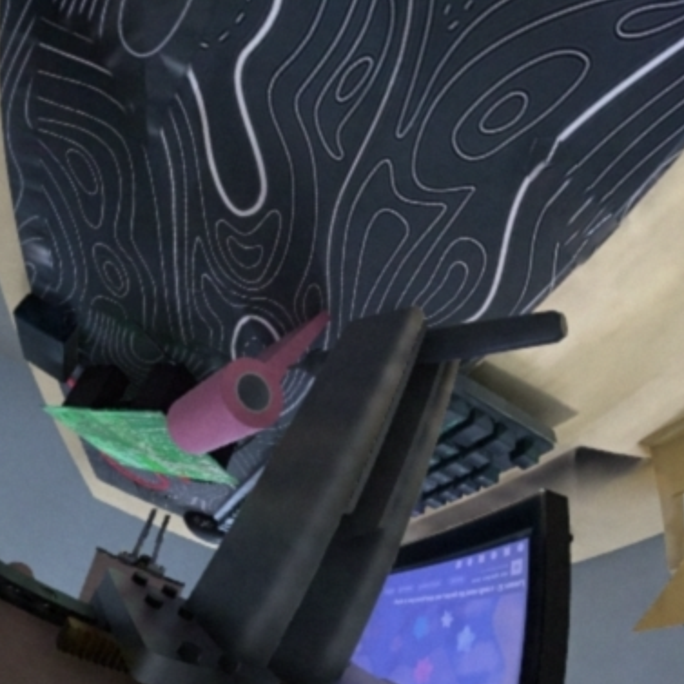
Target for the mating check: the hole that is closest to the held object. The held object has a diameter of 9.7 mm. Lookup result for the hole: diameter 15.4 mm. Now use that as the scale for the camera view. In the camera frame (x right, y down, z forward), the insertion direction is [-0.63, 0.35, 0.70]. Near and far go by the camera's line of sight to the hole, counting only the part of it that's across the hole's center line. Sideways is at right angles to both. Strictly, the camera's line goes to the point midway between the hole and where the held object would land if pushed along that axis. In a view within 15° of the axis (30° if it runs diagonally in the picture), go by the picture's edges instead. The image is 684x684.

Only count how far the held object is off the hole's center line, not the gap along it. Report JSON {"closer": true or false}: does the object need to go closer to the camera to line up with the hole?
{"closer": true}

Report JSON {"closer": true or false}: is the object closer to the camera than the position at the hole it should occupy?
{"closer": false}

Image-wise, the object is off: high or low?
High

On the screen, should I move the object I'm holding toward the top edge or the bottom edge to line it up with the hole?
bottom

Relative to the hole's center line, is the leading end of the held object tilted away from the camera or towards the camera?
Away

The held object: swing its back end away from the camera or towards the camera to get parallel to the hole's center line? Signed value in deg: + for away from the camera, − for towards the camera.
12

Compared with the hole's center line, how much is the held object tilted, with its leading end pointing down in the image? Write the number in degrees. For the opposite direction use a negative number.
-12

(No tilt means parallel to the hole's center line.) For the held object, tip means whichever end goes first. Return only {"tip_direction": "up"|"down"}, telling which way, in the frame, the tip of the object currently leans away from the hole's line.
{"tip_direction": "up"}
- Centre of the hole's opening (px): (253, 392)
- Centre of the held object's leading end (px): (286, 368)
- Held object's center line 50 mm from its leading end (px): (387, 352)
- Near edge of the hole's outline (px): (240, 399)
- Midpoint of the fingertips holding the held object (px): (402, 339)
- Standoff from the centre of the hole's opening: 21 mm
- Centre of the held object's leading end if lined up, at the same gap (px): (284, 375)
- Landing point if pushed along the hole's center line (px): (255, 385)
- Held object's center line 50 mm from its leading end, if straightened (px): (391, 308)
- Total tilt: 16°
